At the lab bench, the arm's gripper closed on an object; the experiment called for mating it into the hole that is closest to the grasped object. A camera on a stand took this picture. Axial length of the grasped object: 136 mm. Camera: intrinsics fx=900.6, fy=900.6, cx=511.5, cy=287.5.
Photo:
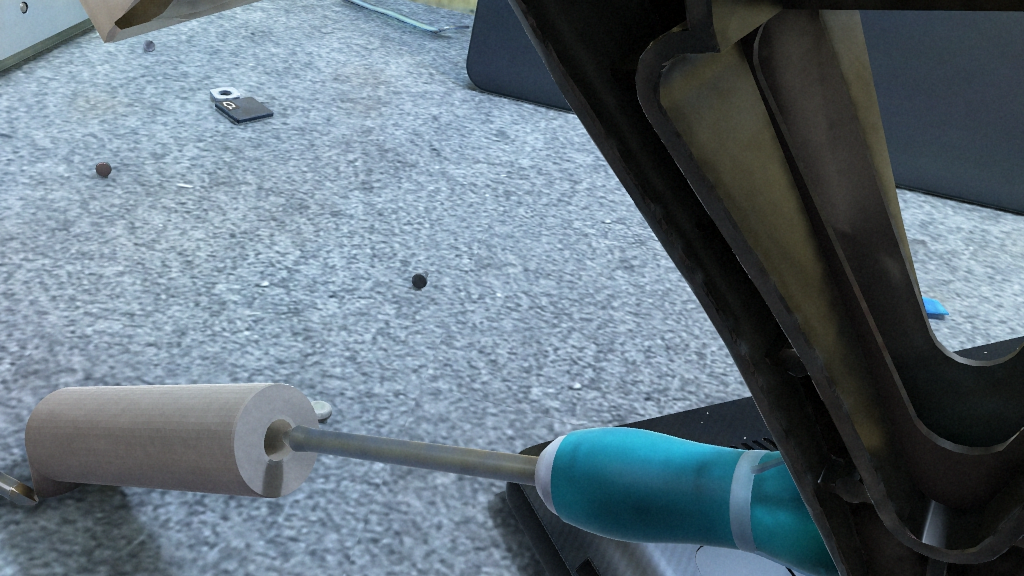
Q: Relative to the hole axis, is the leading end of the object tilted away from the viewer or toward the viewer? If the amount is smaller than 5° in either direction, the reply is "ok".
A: ok
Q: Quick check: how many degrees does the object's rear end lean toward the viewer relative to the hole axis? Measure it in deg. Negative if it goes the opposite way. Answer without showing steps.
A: 1
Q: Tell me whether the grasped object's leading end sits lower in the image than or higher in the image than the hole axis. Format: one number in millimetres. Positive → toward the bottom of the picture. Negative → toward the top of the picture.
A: -0.6
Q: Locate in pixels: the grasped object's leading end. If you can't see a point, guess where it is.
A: (286,436)
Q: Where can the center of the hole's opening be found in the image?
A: (279,440)
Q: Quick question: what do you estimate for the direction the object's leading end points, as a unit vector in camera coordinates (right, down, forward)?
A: [-0.83, 0.01, 0.56]
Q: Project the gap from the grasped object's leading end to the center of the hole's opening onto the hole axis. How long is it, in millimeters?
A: 2.1 mm
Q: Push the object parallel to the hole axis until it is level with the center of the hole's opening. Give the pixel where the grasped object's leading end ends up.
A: (277,436)
